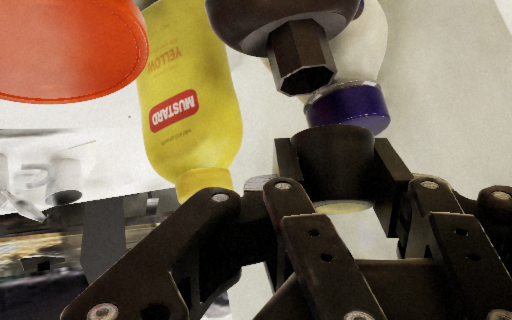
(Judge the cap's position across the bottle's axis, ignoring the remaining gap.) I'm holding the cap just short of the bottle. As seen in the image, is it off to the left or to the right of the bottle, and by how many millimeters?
To the right, 2.6 mm

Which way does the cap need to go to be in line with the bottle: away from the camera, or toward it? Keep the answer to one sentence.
It needs to go away from the camera.

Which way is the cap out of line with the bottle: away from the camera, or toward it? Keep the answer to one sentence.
It is out of line toward the camera.

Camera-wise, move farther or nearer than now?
Farther

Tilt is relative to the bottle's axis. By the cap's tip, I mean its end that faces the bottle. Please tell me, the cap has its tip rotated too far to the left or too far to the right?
Too far to the right.

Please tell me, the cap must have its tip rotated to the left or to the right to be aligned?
To the left.

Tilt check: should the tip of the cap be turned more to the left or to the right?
left
